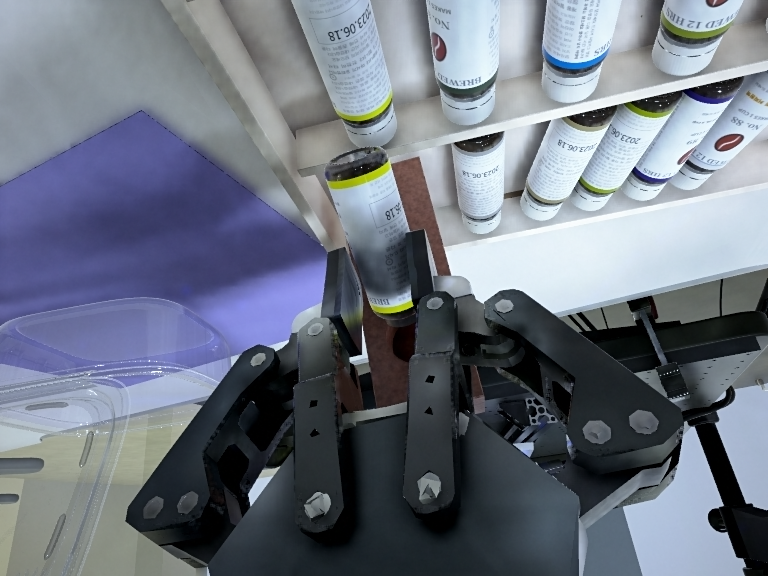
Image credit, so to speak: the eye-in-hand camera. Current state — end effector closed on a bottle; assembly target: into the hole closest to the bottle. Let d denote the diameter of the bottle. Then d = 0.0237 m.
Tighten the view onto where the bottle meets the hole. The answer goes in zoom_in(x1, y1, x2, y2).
zoom_in(210, 100, 550, 440)
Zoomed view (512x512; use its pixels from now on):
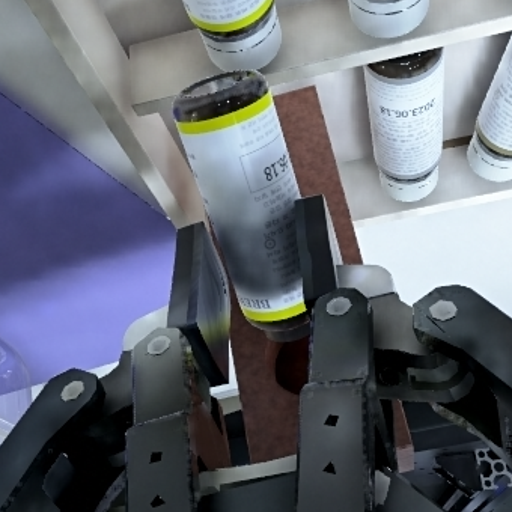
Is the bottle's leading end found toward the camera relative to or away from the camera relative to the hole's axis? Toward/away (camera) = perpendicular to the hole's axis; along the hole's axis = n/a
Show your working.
Leading end at (292, 325), hole at (311, 351)
Gap along the axis ≈ 8.7 mm
Pushed straight in, it lands at (297, 335)
Its miss has a component of 19.5 px away from the camera
Scale that way ≈ 3.3 px/mm
Offset = 19.5 / 3.3 = 5.9 mm
Final answer: away
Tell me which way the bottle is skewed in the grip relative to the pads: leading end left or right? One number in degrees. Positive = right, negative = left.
0
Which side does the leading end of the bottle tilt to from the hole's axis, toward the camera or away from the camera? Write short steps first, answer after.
If it were straight, the bottle would be seen about 23° from end-on
It's seen about 59° from end-on
Its rear end leans 59 - 23 = 36° away from the camera, so its leading end points toward the camera
Final answer: toward
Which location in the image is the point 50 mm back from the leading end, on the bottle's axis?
(239, 158)
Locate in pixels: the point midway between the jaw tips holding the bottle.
(262, 239)
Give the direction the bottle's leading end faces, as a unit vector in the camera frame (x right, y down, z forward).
[0.28, 0.84, 0.46]
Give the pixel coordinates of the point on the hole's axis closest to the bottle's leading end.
(307, 340)
